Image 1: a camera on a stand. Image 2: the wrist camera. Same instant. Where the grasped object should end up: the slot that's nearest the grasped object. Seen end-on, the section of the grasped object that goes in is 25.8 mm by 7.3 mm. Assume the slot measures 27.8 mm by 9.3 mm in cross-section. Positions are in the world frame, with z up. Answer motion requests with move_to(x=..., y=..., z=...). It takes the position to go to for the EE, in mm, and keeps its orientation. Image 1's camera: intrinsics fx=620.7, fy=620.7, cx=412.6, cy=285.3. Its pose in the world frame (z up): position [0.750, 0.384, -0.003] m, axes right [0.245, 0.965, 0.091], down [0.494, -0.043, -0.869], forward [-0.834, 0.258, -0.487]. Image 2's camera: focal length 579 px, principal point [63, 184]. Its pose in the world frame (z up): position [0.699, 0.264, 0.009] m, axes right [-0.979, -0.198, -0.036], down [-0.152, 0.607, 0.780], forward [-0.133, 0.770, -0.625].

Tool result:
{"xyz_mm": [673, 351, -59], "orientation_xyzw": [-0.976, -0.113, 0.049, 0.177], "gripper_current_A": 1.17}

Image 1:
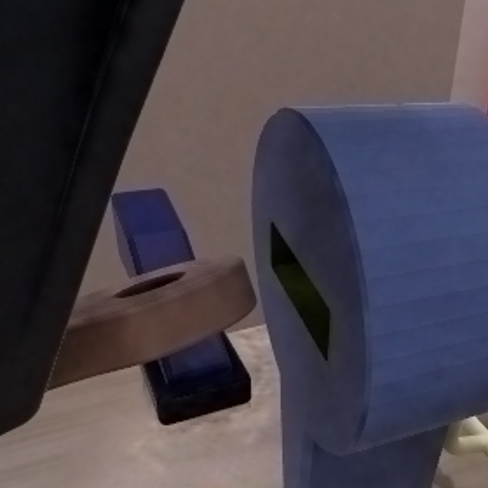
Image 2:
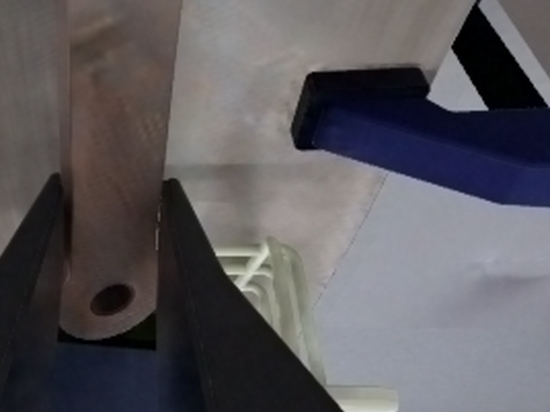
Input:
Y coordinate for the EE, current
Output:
351
